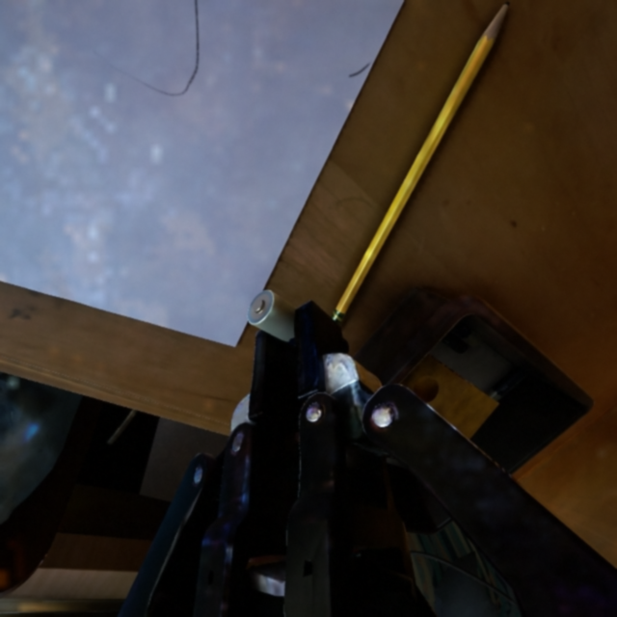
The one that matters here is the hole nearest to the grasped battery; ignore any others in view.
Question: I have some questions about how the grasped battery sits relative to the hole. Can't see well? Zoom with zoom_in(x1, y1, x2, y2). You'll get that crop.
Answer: zoom_in(200, 260, 490, 550)
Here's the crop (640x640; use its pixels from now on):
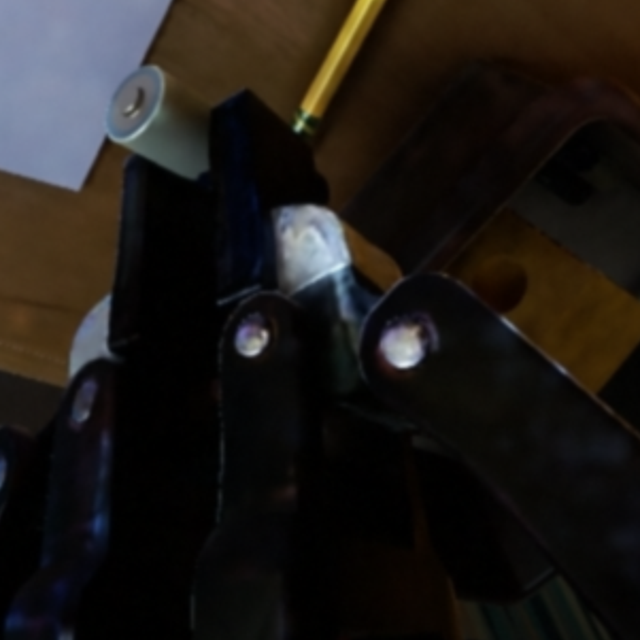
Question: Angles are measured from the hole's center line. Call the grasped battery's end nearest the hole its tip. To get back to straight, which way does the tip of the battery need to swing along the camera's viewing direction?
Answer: Toward the camera
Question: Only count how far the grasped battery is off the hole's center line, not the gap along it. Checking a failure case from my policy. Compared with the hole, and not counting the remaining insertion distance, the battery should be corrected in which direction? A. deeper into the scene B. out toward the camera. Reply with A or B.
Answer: B
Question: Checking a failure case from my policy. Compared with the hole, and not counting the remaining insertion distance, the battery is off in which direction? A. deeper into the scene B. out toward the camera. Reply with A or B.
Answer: A
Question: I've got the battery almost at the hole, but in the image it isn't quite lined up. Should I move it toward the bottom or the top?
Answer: top
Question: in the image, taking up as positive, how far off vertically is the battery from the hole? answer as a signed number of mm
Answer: -6 mm
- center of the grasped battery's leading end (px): (302, 200)
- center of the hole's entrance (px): (498, 283)
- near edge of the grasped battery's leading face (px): (325, 214)
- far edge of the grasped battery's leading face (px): (281, 187)
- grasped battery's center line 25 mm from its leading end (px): (227, 157)
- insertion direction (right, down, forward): [0.77, 0.47, 0.44]
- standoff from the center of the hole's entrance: 57 mm
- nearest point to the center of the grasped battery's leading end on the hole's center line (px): (335, 188)
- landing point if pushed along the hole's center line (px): (463, 290)
